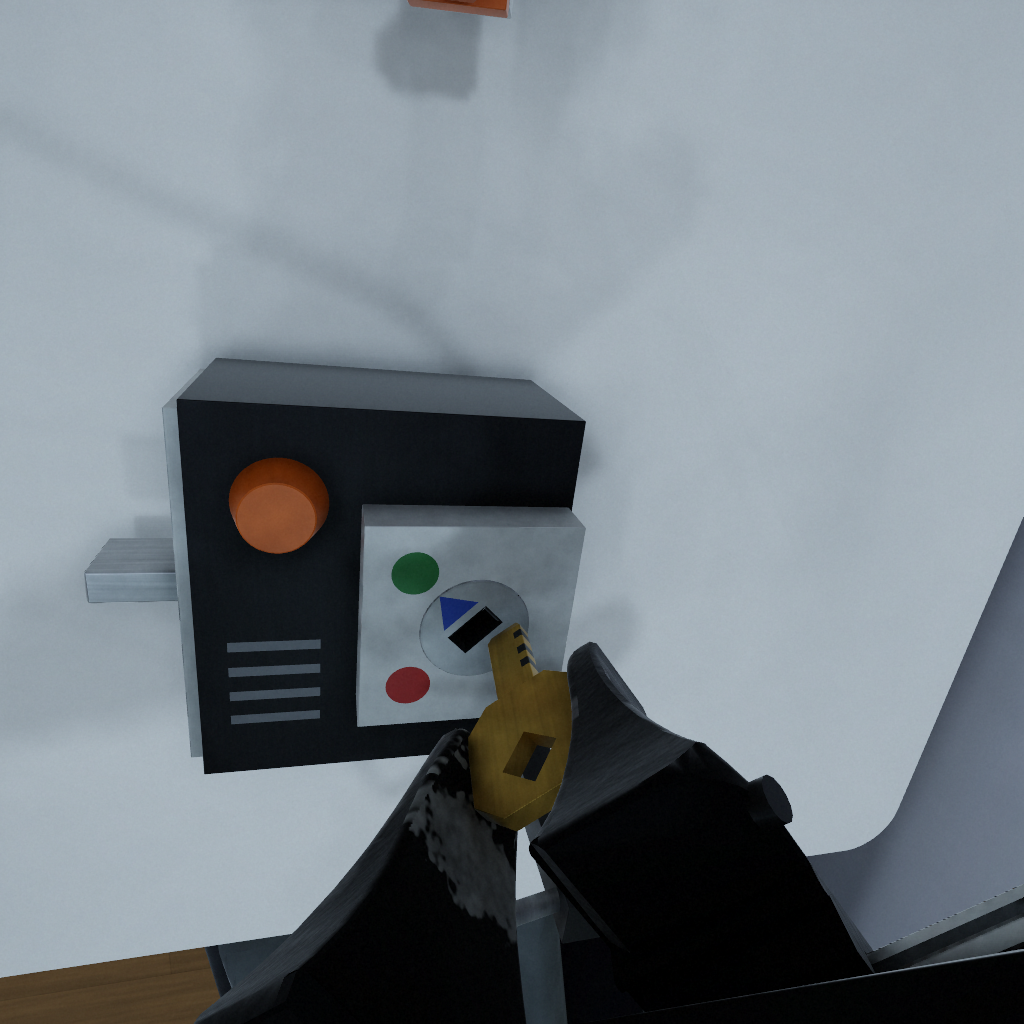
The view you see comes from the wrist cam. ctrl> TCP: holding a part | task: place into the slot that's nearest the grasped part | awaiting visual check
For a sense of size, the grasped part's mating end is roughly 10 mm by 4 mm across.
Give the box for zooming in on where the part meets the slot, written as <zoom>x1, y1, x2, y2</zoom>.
<zoom>400, 570, 580, 750</zoom>
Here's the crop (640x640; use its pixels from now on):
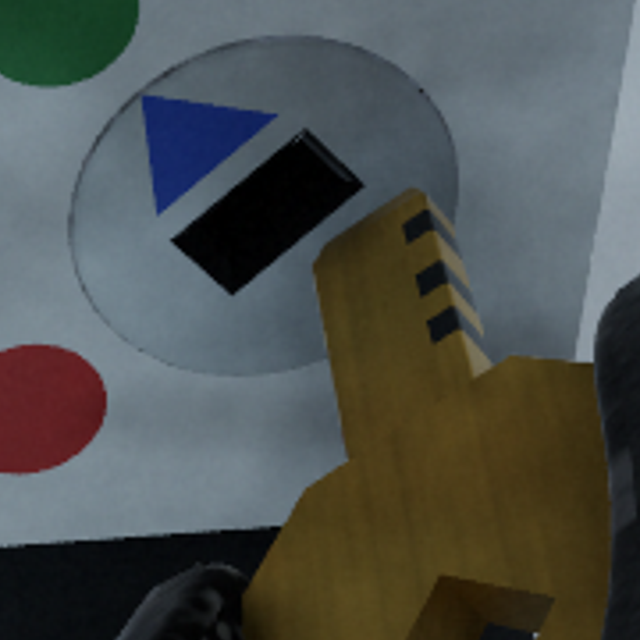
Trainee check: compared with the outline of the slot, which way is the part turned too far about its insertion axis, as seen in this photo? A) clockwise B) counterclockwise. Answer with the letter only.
A
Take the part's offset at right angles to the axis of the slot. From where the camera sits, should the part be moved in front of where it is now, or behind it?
behind
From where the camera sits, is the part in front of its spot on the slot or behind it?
in front
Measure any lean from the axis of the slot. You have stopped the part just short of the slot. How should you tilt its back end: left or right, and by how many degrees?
Right, 5.9°
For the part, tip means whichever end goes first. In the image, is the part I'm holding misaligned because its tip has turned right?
Yes
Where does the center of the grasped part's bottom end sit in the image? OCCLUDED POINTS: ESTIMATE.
[375, 222]
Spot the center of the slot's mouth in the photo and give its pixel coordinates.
[268, 212]
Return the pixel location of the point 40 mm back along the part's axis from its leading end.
[471, 630]
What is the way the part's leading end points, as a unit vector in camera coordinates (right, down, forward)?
[-0.15, -0.42, 0.90]
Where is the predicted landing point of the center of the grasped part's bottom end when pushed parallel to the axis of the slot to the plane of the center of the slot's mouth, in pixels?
[352, 168]
